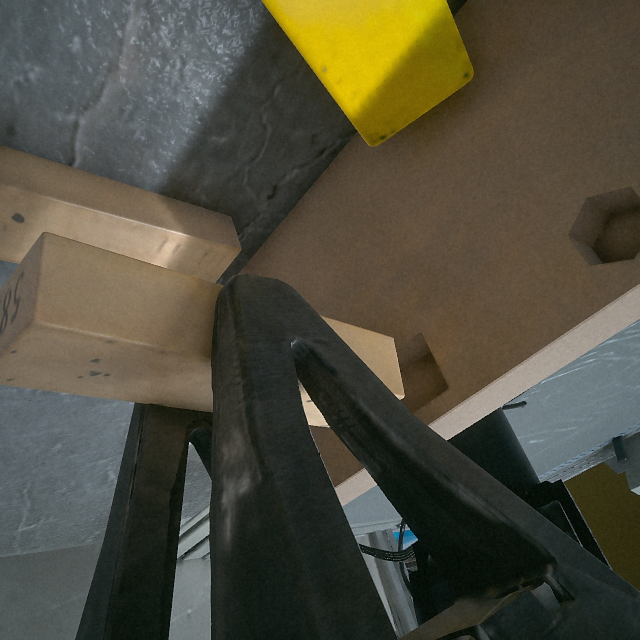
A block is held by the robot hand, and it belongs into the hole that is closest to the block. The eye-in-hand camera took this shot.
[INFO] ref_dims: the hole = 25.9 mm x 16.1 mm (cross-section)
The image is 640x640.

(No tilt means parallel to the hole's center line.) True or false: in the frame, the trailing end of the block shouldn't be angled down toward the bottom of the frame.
False
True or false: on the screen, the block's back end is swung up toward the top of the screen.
True
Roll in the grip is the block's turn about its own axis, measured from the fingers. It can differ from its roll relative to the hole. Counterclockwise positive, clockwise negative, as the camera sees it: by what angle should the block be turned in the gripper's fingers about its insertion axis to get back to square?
10°
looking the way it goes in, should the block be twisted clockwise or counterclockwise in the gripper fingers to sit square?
counterclockwise
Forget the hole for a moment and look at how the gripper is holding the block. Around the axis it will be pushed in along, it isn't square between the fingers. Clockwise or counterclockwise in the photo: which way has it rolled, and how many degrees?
clockwise, 10 degrees
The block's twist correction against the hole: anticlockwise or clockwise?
The twist correction is anticlockwise.
